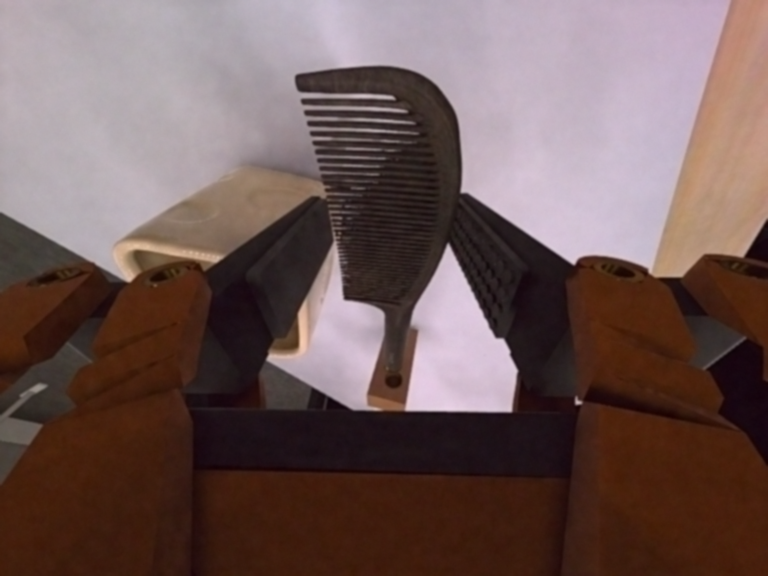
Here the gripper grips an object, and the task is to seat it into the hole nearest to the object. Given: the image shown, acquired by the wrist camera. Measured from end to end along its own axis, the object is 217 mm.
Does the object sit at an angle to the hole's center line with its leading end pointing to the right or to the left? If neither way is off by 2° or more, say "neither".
neither

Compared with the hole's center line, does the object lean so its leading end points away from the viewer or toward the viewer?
Away

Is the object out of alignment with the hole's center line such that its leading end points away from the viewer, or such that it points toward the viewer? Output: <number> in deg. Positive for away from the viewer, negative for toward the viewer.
7

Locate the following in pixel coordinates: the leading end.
(393, 364)

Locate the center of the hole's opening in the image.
(393, 379)

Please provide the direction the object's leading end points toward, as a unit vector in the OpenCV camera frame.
[-0.01, 0.64, 0.77]

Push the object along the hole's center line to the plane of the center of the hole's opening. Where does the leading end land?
(392, 376)
